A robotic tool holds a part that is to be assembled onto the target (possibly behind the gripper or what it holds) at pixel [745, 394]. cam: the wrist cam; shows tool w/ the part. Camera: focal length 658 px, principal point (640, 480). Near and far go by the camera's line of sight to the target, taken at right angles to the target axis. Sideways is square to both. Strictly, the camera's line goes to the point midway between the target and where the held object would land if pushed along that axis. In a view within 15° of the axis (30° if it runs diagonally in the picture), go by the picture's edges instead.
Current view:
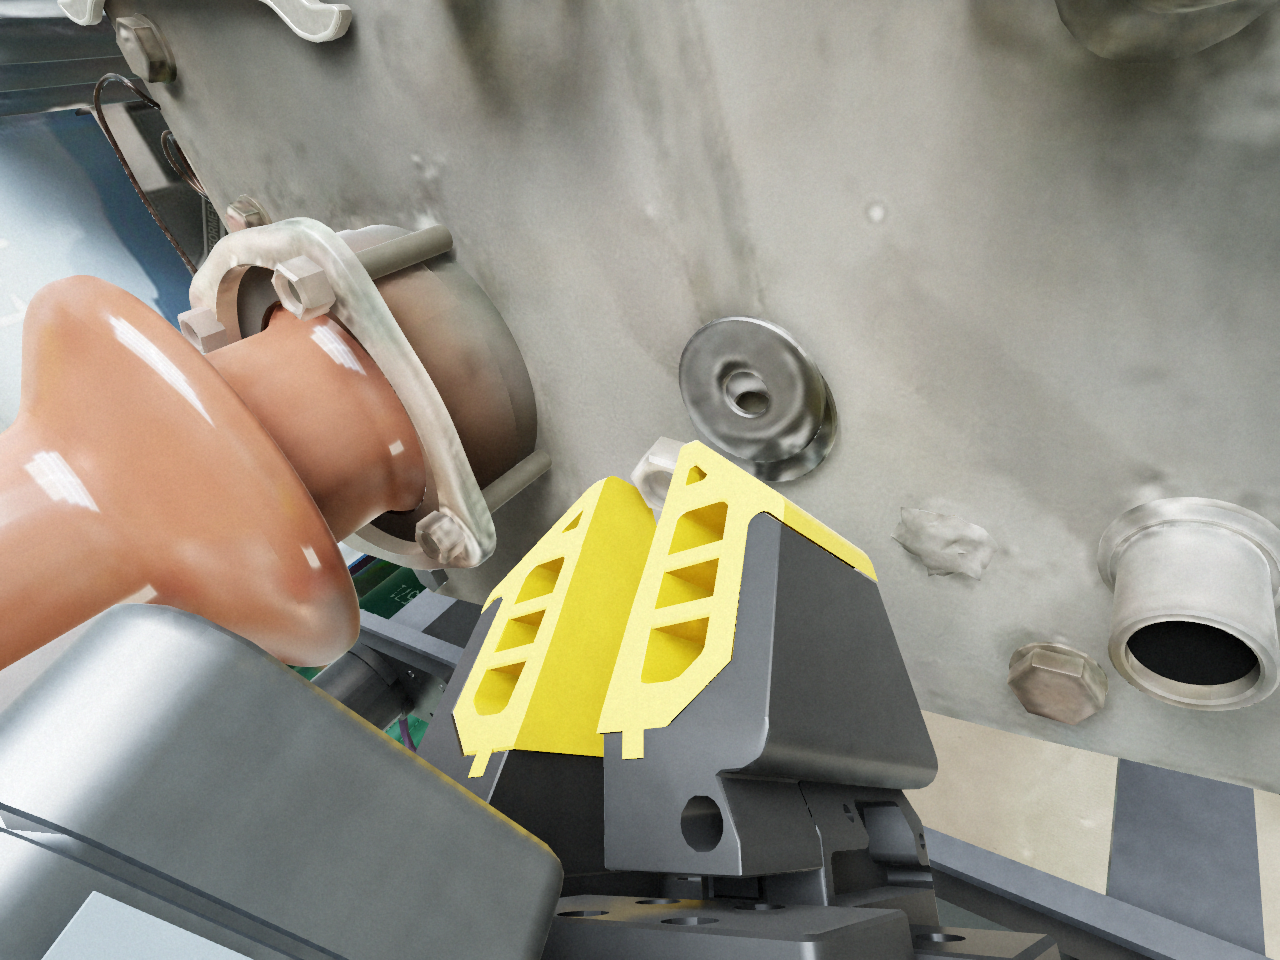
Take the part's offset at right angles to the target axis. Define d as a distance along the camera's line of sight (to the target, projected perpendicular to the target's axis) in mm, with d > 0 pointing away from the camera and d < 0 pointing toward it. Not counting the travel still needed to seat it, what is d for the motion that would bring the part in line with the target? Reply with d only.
8
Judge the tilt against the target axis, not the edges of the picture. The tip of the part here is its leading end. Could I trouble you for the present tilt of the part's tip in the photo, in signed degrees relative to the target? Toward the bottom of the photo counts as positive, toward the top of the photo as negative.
-10°
